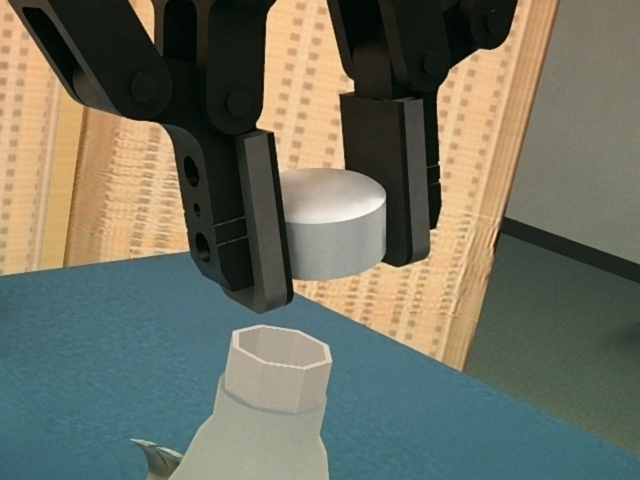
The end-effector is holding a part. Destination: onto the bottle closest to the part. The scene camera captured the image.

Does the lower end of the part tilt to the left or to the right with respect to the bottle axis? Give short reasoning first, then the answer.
Lower end at [317, 249]
10 mm back along its center line: [316, 207]
If it were straight, that would be at [326, 206]
The difference has a component of 9.5 px to the left
At about 4.57 px/mm, that's 9.5 / 4.57 = 2.1 mm
Its top leans asin(2.1 / 10) = 12° that way, so its lower end points to the right
=> Right
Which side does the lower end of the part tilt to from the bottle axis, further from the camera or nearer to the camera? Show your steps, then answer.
Lower end at [317, 249]
10 mm back along its center line: [316, 207]
If it were straight, that would be at [326, 206]
The difference has a component of 1.8 px nearer to the camera
At about 1.08 px/mm, that's 1.8 / 1.08 = 1.7 mm
Its top leans asin(1.7 / 10) = 10° that way, so its lower end points further from the camera
=> Further
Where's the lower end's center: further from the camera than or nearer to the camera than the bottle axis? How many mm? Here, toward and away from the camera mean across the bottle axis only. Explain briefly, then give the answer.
Lower end at [317, 249], bottle at [281, 346]
Gap along the axis ≈ 26.4 mm
Pushed straight on, it lands at [295, 357]
Its miss has a component of 8.3 px nearer to the camera
Scale that way ≈ 1.65 px/mm
Offset = 8.3 / 1.65 = 5.0 mm
=> 5.0 mm nearer
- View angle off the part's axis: 64°
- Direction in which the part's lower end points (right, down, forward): [0.02, 0.91, 0.42]
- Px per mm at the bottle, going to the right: 4.3
